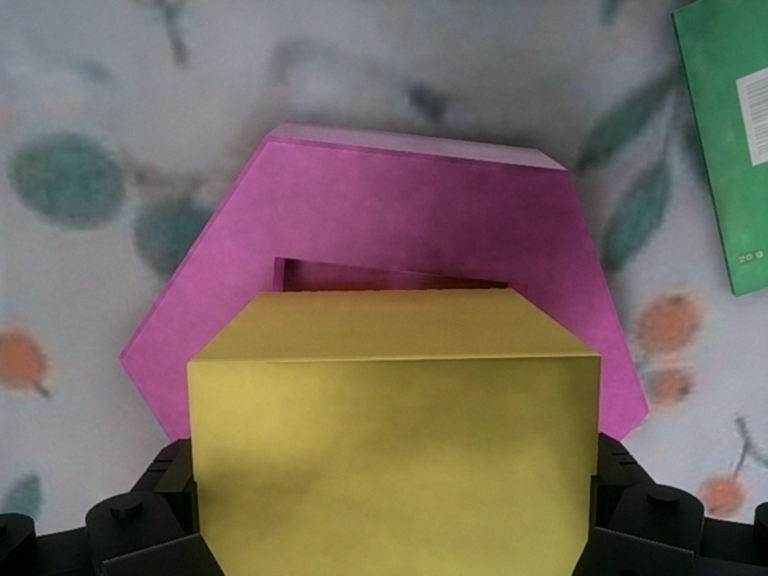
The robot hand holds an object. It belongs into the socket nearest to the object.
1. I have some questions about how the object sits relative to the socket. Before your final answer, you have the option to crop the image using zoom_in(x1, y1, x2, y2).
zoom_in(140, 106, 610, 576)
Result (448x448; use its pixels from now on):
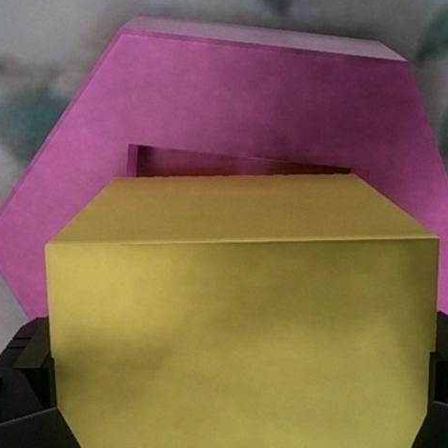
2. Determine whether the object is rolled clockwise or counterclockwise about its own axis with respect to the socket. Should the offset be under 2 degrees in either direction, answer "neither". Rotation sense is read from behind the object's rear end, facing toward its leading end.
counterclockwise
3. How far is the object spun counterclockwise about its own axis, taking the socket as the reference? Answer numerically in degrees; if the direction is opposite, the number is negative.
7
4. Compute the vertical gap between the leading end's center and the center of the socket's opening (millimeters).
9.4 mm
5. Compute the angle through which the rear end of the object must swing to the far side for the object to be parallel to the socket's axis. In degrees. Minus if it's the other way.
11
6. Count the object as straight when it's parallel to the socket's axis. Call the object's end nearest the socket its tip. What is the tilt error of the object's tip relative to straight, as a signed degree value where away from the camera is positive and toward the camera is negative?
+11°
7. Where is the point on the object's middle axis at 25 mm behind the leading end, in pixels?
(238, 329)
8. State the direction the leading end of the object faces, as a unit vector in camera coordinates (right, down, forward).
[-0.01, -0.16, 0.99]
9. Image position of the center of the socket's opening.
(236, 267)
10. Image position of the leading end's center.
(237, 294)
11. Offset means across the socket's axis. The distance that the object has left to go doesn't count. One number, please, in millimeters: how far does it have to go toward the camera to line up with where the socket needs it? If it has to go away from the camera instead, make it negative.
+3.9 mm
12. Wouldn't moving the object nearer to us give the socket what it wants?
Yes
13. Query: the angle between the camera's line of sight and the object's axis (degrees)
20 degrees
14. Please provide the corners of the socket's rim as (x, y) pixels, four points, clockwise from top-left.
(127, 143), (372, 170), (330, 374), (115, 354)
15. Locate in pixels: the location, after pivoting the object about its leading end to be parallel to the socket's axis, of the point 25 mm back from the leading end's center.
(238, 346)
